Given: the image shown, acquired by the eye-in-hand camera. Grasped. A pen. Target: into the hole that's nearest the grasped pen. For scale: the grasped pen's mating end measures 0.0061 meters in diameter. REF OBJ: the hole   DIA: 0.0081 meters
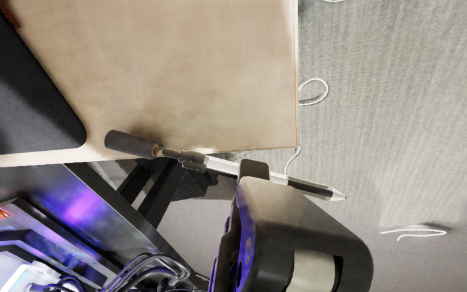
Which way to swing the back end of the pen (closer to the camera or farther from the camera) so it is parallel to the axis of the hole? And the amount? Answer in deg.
0 degrees
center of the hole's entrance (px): [154, 150]
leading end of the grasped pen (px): [163, 151]
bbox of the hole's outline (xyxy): [152, 145, 157, 155]
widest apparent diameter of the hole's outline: 11 px
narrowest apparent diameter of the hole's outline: 4 px
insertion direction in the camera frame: [-0.97, -0.24, 0.01]

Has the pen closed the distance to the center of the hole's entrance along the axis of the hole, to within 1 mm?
no
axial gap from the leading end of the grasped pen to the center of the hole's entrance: 7.5 mm
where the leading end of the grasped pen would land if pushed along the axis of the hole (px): [153, 149]
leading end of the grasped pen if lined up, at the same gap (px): [164, 152]
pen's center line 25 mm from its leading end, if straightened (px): [194, 159]
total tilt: 0 degrees
